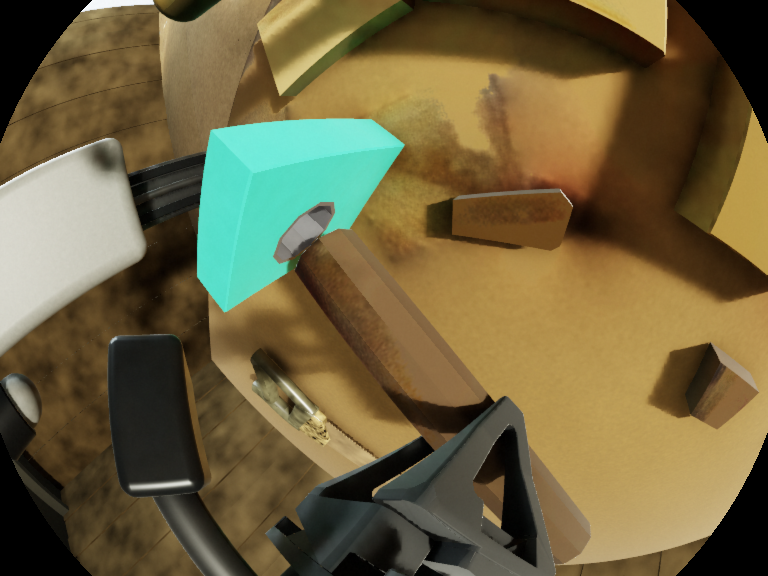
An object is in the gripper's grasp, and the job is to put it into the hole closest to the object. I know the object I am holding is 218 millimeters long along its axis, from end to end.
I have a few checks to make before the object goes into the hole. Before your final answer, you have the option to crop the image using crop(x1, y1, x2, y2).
crop(170, 130, 550, 510)
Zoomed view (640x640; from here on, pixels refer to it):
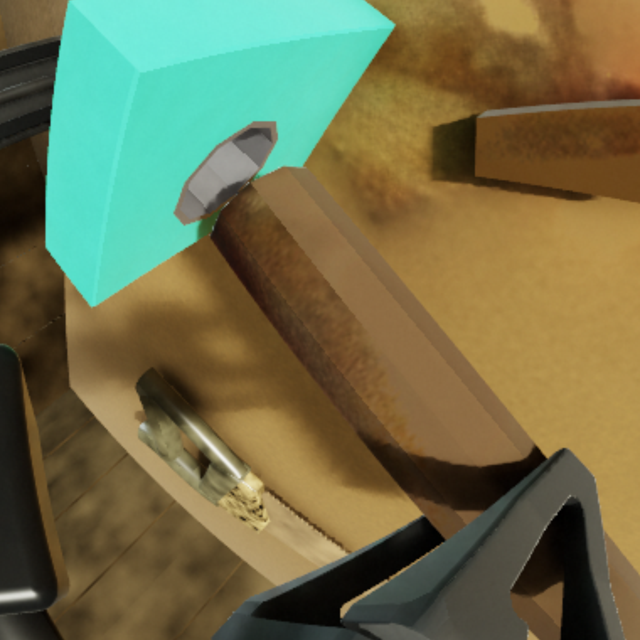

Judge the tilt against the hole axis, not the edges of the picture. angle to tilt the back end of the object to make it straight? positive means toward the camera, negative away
-10°

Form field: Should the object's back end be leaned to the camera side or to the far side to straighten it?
The back end should be leaned 10° to the far side.
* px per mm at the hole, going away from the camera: 1.2
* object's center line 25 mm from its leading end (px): [311, 272]

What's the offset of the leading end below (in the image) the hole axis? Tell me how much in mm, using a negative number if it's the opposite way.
0.2
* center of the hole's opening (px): [228, 173]
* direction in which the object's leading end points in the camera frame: [-0.62, -0.76, 0.21]
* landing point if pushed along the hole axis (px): [229, 175]
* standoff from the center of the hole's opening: 14.3 mm
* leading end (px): [261, 207]
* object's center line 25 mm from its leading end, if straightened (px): [320, 267]
